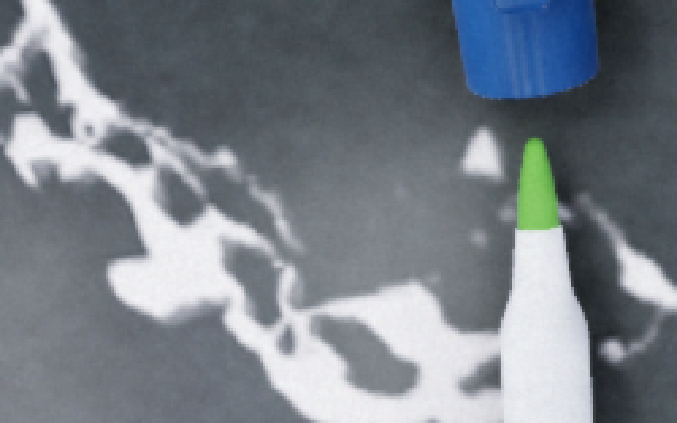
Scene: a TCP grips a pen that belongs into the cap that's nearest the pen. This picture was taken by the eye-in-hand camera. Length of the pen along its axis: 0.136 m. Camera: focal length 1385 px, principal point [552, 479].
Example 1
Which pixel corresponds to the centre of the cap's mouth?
[533, 77]
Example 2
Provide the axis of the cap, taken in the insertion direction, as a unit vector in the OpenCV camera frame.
[-0.13, -0.83, -0.54]
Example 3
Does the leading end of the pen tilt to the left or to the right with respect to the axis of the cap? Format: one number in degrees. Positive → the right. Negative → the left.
5
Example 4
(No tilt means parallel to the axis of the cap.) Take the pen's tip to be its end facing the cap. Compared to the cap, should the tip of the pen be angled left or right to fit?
Left.
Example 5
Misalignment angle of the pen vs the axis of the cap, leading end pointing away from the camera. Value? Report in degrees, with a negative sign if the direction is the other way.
10
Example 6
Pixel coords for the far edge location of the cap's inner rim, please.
[530, 60]
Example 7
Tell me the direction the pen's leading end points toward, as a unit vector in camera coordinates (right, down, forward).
[-0.05, -0.92, -0.38]
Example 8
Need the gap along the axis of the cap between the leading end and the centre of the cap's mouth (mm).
6
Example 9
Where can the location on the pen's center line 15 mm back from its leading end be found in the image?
[542, 308]
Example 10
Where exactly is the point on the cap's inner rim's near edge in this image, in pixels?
[535, 94]
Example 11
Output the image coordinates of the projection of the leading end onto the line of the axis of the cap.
[543, 150]
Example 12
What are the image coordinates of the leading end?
[534, 137]
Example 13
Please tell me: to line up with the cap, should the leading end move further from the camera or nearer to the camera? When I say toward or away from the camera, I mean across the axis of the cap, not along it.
Nearer
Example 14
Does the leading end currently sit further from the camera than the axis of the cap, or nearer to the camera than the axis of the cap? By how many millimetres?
4 mm further
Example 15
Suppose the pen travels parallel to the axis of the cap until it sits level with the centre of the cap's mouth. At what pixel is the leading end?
[524, 65]
